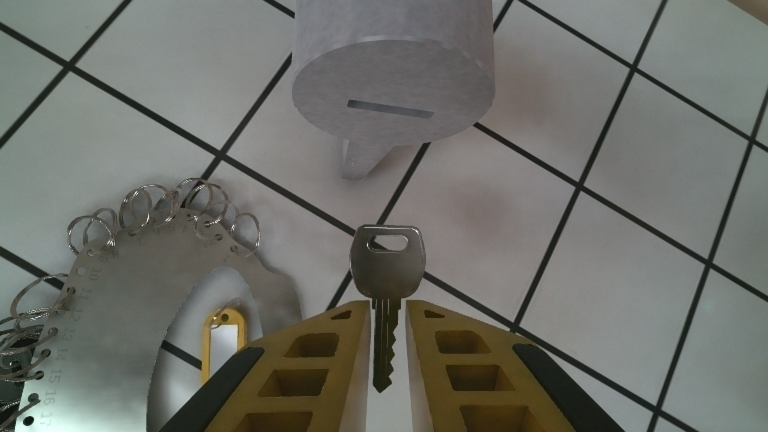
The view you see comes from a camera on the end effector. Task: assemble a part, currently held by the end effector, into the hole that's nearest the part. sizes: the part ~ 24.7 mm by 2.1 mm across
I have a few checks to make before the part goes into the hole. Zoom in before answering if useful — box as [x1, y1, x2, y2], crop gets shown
[240, 2, 670, 432]
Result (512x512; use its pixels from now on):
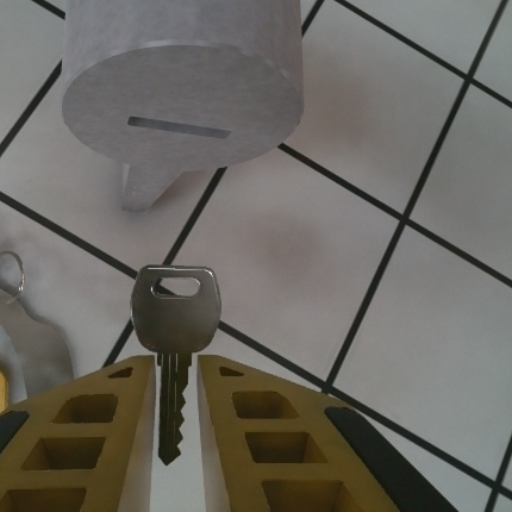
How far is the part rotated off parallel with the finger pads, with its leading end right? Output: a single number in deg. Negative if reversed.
2.8
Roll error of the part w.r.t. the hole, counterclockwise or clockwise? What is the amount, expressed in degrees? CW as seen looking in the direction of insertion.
Counterclockwise, 8.7 deg
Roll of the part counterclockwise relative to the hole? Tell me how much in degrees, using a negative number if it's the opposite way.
8.7
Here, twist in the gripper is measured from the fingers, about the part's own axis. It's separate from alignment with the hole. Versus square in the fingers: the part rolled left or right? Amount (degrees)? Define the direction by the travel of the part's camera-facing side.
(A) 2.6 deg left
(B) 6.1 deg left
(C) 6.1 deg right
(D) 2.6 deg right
C
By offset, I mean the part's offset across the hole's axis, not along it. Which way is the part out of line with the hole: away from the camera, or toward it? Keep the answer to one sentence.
It is out of line away from the camera.
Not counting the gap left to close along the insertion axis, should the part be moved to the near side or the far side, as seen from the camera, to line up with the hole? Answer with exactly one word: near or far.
near
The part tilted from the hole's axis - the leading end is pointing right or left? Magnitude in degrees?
Right, 0.8 deg
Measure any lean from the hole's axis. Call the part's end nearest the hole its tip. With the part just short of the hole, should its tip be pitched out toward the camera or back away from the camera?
Back away from the camera
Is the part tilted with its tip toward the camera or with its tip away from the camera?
It's tilted 4.6° with its tip toward the camera.
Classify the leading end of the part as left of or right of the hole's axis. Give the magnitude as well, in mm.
Left, 0.2 mm
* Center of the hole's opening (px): (180, 128)
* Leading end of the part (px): (177, 265)
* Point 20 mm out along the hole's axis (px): (179, 202)
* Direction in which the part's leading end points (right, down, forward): [0.03, -1.00, 0.06]
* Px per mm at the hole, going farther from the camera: 1.9
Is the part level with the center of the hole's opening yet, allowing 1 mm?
No
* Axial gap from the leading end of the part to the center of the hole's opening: 35.0 mm
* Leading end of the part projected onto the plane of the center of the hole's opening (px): (179, 143)
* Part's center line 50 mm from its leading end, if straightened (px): (174, 463)
